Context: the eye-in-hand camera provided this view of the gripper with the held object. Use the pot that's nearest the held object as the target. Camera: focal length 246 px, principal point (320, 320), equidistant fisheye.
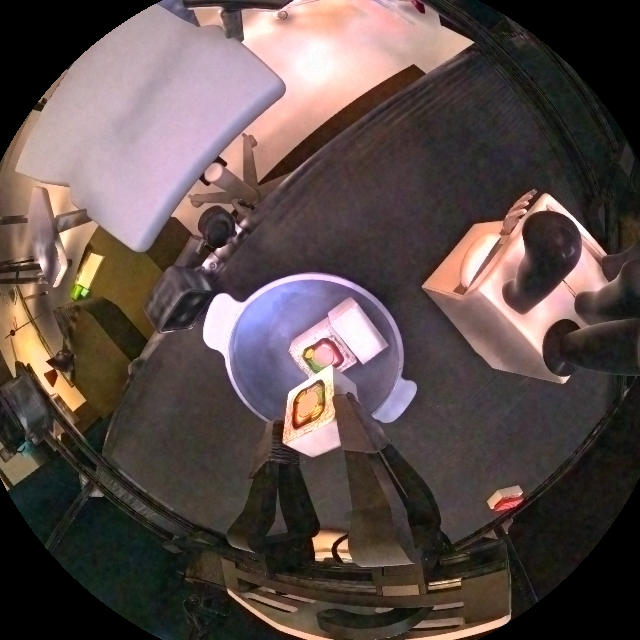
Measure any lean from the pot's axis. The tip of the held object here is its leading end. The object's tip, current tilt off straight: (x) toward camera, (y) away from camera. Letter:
x
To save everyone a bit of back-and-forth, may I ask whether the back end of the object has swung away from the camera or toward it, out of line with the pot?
Away
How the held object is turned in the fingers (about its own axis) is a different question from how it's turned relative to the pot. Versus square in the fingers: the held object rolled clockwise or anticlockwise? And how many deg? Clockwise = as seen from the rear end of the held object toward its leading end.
Anticlockwise, 5 degrees
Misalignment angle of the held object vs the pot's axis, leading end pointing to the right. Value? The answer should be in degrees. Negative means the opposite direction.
-1
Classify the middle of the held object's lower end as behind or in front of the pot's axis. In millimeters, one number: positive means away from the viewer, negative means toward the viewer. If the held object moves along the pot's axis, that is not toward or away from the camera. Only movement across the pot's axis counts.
8.1
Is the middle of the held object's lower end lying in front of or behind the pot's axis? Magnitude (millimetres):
Behind, 8.1 mm
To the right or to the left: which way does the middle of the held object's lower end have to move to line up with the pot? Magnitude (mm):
Left, 5.6 mm
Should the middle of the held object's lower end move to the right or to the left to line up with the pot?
Left
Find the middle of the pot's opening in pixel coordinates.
(313, 368)
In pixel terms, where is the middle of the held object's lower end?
(321, 387)
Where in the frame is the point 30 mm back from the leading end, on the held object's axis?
(321, 427)
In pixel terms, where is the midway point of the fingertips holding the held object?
(309, 405)
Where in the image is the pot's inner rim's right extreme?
(398, 370)
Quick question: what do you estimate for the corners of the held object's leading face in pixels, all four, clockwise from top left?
(288, 392), (331, 363), (355, 382), (312, 407)
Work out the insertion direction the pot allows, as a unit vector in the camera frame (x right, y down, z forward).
[0.01, -0.29, 0.96]
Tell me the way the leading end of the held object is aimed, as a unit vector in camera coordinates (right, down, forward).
[0.00, -0.52, 0.85]
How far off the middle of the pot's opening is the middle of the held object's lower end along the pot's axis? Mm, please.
10.4 mm
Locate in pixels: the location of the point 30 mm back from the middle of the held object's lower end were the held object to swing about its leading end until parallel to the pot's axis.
(321, 418)
